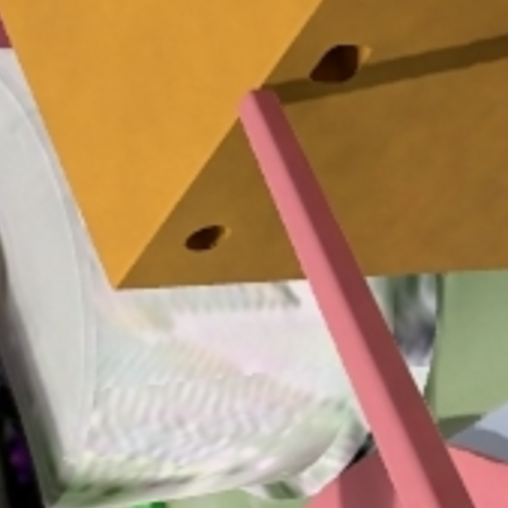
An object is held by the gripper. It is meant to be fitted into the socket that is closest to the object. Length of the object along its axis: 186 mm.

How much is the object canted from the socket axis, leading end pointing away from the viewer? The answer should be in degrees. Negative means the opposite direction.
6

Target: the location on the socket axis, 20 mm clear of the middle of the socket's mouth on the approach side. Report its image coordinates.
(429, 262)

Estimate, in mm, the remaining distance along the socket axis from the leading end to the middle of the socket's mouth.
0.2 mm

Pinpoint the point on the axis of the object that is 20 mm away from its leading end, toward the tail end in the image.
(342, 290)

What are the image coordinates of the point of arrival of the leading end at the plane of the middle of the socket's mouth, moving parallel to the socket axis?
(255, 99)

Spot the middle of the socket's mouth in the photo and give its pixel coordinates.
(340, 64)

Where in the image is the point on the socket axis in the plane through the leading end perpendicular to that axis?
(341, 66)

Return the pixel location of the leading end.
(256, 101)

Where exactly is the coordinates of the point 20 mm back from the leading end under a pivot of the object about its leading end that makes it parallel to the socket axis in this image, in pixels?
(343, 301)

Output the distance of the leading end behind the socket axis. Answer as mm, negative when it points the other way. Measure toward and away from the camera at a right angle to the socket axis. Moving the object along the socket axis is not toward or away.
0.0
